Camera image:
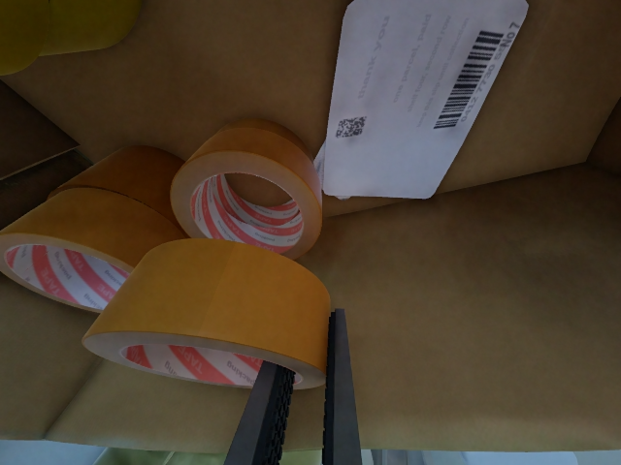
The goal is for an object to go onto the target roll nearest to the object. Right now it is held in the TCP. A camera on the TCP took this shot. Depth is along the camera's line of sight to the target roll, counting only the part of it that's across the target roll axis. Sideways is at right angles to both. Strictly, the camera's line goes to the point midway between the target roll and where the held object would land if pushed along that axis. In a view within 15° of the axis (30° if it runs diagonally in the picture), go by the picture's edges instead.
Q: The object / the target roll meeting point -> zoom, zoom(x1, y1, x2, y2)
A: zoom(80, 80, 410, 410)
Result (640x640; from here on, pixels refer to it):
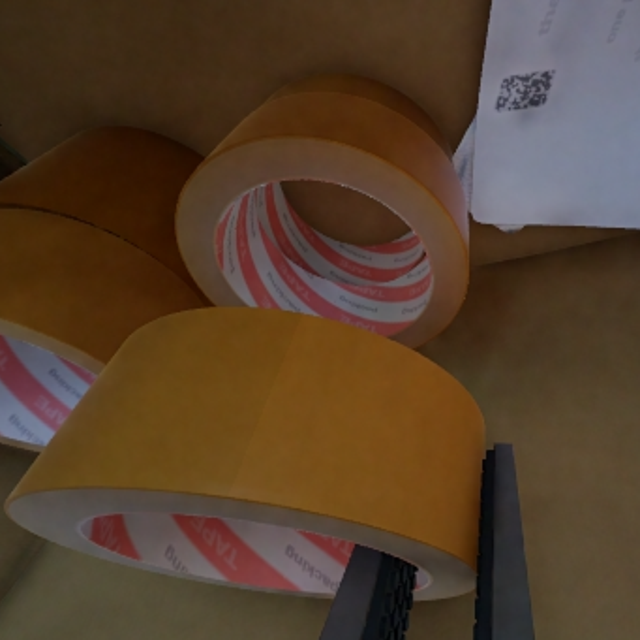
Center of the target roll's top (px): [327, 275]
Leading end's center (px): [311, 421]
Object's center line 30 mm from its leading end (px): [275, 537]
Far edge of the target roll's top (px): [304, 355]
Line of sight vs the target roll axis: 44 degrees
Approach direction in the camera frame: [0.02, -0.69, 0.72]
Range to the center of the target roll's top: 15.6 cm
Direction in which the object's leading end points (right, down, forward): [0.07, -0.73, 0.68]
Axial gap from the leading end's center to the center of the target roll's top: 51.0 mm
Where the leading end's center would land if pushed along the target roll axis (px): [346, 297]
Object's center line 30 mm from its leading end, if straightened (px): [279, 536]

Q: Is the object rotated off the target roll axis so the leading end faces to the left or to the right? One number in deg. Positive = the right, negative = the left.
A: +1

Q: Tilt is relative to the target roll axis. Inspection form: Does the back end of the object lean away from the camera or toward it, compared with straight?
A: The back end leans 4° away from the camera.

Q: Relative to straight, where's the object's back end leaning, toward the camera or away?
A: It's leaning away from the camera.

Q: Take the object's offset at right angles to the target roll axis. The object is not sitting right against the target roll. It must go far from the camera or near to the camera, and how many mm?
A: Near to the camera, by 8.5 mm.

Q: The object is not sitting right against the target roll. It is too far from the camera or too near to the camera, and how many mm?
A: Too far from the camera, by 8.5 mm.
